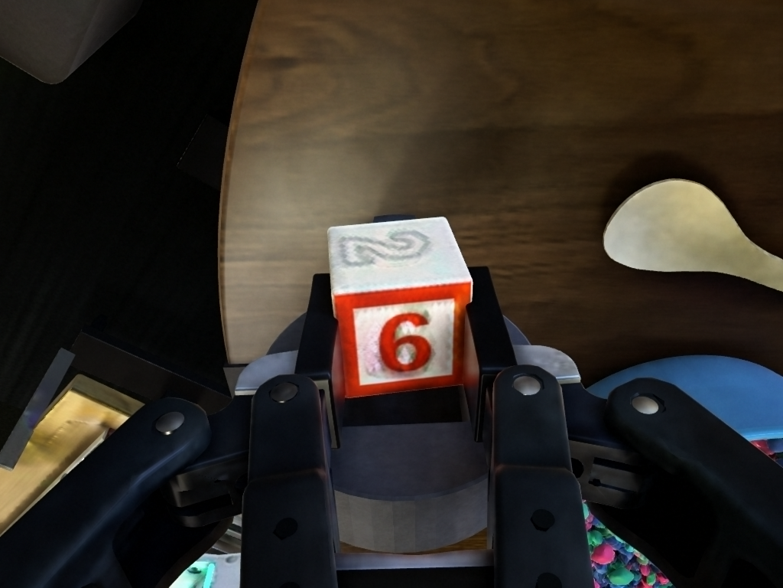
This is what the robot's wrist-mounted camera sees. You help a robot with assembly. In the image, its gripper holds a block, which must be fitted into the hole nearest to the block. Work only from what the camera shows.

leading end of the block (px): (398,352)
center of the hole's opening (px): (399,371)
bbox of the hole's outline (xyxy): [330, 324, 471, 427]
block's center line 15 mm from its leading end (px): (397,303)
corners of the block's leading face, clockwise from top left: (337,322), (445,311), (469,387), (343,400)
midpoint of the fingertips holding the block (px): (402,303)
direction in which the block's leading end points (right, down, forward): [0.03, 0.83, 0.56]
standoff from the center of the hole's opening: 7 mm
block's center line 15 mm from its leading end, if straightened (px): (397,307)
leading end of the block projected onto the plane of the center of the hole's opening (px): (399,372)

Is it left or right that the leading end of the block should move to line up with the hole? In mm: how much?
0 mm

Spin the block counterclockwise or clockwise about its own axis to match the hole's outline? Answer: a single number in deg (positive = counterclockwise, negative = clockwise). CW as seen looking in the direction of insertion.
-6

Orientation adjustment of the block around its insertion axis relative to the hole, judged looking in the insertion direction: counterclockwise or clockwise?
clockwise

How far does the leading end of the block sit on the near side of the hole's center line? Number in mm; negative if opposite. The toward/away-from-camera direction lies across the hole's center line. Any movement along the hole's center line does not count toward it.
0

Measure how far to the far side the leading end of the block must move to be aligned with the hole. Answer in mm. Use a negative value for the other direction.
0

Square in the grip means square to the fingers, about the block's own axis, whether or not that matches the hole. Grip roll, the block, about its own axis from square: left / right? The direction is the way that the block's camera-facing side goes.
right

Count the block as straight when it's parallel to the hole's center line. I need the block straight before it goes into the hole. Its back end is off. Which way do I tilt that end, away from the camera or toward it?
Toward the camera.

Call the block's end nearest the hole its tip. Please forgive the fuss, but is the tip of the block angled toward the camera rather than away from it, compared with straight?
Yes
